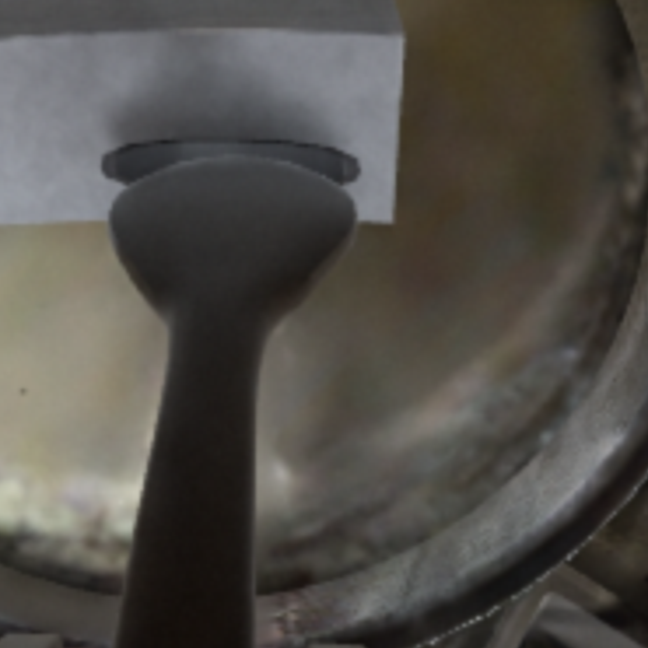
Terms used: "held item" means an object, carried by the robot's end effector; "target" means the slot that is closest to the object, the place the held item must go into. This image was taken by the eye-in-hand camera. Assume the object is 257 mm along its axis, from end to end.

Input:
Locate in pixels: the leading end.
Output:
(239, 166)
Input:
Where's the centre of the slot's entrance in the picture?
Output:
(230, 165)
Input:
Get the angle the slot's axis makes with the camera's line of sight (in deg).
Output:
21°
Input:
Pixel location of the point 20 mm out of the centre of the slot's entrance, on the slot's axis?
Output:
(226, 207)
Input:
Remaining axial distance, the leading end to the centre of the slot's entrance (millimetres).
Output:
0.2 mm
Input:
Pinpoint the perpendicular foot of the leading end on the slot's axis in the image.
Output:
(230, 165)
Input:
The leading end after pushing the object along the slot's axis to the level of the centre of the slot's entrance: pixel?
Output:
(239, 166)
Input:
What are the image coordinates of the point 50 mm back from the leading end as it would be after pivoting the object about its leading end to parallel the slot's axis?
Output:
(229, 287)
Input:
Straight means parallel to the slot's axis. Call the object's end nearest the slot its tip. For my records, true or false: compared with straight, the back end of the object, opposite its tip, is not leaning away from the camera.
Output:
True
